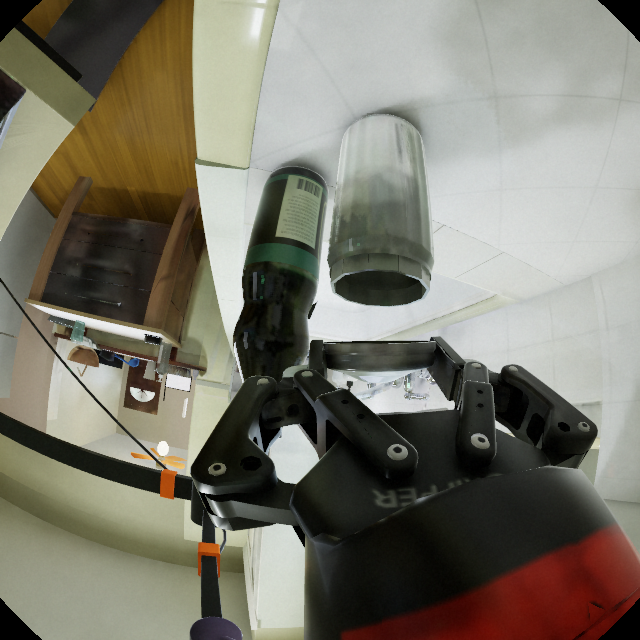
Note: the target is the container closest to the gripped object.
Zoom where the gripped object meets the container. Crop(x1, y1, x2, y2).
crop(250, 210, 440, 400)
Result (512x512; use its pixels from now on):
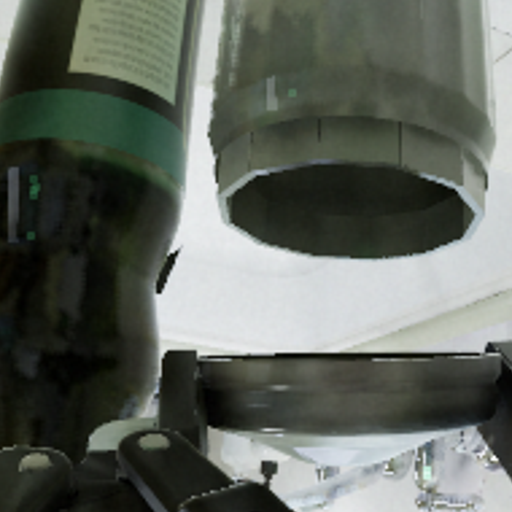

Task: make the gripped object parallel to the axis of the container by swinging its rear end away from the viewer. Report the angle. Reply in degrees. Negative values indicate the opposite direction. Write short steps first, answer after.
If it were straight, the gripped object would be seen about 78° from end-on
It's seen about 91° from end-on
Its rear end leans 91 - 78 = 13° away from the viewer, so its leading end points toward the viewer
Final answer: -13

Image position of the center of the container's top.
(349, 219)

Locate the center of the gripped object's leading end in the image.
(343, 355)

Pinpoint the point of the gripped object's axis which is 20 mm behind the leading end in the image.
(343, 447)

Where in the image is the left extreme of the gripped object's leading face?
(187, 356)

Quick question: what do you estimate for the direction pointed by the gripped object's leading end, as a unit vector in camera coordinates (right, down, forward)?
[-0.01, -1.00, 0.05]

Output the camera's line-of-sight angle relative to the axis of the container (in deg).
69 deg

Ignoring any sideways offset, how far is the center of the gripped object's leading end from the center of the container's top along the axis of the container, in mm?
31.3 mm

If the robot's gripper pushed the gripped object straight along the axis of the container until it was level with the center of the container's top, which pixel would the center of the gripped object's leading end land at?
(351, 219)
